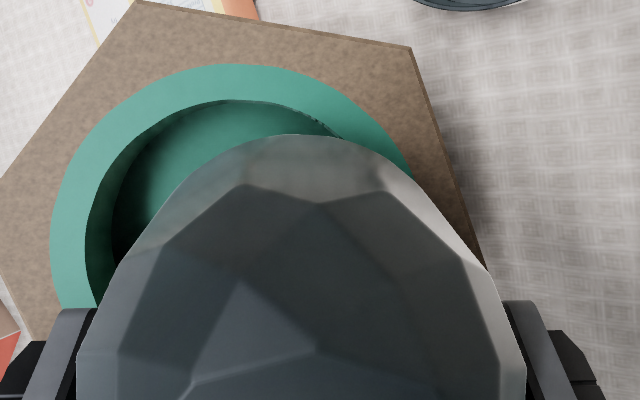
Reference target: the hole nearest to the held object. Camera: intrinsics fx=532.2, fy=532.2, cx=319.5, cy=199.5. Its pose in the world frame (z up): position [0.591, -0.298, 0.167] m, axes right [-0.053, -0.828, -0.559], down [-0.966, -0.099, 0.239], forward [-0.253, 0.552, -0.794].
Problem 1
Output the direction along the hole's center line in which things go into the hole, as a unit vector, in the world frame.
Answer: [-0.11, 0.60, -0.79]
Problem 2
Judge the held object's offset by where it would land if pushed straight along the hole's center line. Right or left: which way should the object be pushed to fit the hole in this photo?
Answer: It should be pushed to the left.
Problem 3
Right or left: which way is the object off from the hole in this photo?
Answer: It's off to the right.
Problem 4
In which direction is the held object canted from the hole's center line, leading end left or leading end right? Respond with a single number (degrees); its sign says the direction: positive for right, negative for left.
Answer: -1
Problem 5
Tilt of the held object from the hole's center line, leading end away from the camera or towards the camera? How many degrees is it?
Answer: 7° towards
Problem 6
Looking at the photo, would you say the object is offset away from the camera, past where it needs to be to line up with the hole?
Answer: Yes
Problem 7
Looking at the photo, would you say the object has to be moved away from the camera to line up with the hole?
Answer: No
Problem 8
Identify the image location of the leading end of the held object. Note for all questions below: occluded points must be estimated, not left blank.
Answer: (299, 289)
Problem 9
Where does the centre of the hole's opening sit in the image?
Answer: (242, 255)
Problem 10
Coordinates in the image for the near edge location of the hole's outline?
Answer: (264, 101)
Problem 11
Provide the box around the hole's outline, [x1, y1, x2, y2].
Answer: [85, 99, 395, 399]
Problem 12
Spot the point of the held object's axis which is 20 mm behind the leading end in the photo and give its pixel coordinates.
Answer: (300, 331)
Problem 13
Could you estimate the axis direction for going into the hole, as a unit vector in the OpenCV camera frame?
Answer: [-0.05, -0.14, 0.99]
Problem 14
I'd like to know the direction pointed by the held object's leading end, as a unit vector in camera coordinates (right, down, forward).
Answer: [-0.05, -0.26, 0.96]
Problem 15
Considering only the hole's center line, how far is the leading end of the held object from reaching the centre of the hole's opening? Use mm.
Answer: Can't tell exactly when looking along the axis: about 7 to 22 mm. A look from the side would settle it.
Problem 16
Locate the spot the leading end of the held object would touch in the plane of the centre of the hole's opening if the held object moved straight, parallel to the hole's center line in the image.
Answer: (299, 275)
